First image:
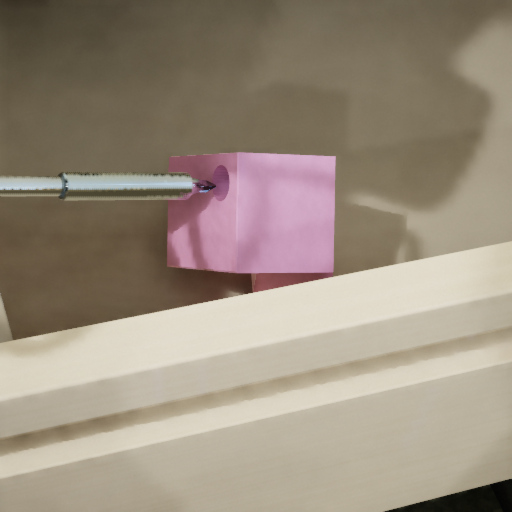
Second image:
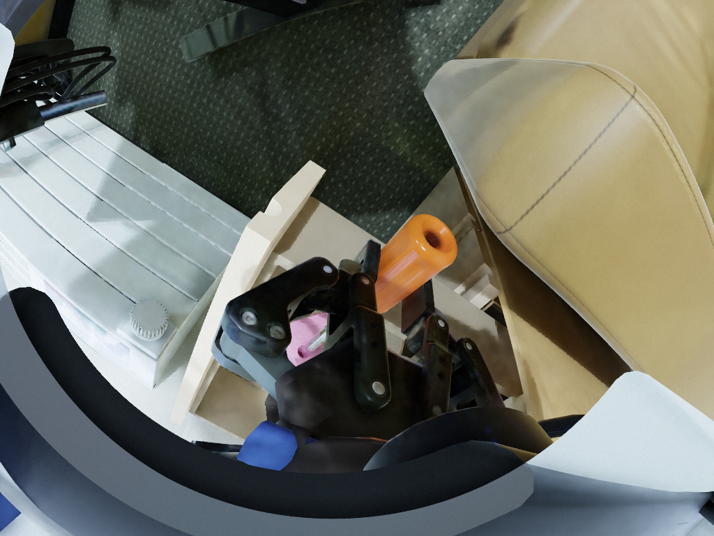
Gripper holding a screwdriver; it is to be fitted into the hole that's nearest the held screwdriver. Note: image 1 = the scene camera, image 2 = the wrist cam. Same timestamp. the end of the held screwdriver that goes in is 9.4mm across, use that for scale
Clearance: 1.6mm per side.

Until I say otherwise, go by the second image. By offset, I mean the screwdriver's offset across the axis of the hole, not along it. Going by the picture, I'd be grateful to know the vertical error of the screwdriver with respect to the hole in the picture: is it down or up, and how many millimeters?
Up, 2 mm
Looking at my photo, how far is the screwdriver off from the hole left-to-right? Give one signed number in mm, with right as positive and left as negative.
+2 mm
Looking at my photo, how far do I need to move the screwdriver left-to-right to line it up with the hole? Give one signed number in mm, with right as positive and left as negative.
-2 mm
